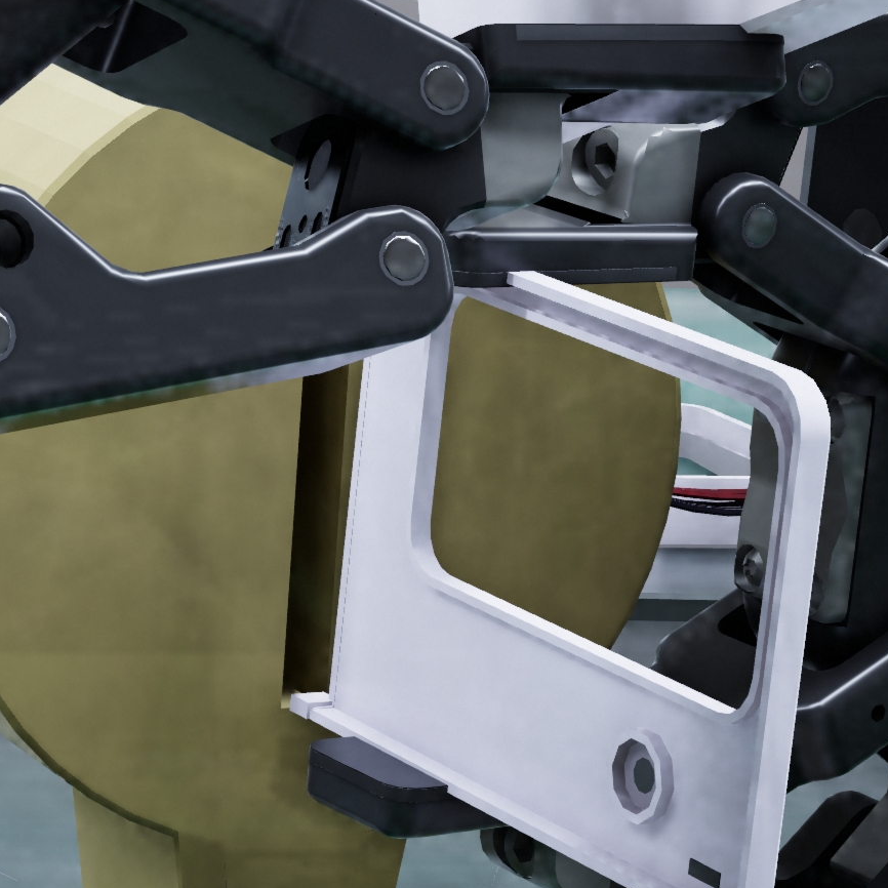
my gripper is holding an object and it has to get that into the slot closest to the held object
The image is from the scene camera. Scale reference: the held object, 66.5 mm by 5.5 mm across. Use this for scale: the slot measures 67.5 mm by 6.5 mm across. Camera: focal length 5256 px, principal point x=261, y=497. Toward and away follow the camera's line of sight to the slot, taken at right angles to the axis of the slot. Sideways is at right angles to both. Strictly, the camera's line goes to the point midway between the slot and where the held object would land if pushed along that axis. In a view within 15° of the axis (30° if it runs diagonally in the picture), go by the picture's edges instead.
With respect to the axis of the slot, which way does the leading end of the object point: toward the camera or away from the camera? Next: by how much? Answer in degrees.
toward, 7 deg
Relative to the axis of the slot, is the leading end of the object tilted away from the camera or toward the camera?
toward
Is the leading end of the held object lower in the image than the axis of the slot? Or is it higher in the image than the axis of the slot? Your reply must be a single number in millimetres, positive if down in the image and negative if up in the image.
0.0
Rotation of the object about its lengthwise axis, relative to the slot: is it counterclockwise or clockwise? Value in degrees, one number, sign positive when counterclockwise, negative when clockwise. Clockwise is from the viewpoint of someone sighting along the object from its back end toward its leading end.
-1
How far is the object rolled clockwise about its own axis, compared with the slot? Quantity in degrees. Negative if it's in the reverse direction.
1
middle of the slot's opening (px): x=320, y=456
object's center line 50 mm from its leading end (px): x=547, y=560
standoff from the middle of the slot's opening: 3.1 mm
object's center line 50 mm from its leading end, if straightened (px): x=504, y=552
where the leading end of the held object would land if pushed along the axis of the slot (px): x=321, y=457
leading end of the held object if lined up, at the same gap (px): x=330, y=461
